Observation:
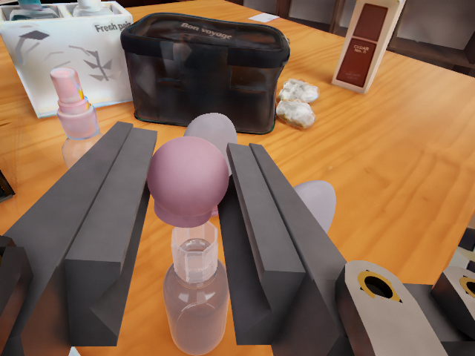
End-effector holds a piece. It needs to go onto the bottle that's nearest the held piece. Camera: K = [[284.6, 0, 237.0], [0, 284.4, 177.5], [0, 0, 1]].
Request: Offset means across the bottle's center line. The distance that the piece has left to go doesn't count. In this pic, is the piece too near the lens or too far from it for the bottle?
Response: Too near
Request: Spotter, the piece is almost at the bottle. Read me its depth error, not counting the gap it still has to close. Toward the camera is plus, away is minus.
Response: +1.3 mm
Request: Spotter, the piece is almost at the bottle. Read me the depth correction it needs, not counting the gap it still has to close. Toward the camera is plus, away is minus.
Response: -1.3 mm
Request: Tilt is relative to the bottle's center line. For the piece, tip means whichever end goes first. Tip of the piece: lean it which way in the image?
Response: Right
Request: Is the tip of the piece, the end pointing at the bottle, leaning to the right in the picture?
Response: No
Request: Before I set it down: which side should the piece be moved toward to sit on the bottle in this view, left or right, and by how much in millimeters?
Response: Right, 3.6 millimeters
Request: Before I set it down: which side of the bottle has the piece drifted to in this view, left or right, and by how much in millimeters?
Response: Left, 3.6 millimeters
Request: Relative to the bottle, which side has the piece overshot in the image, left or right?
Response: Left
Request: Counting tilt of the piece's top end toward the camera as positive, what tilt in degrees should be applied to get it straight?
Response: 11.2°
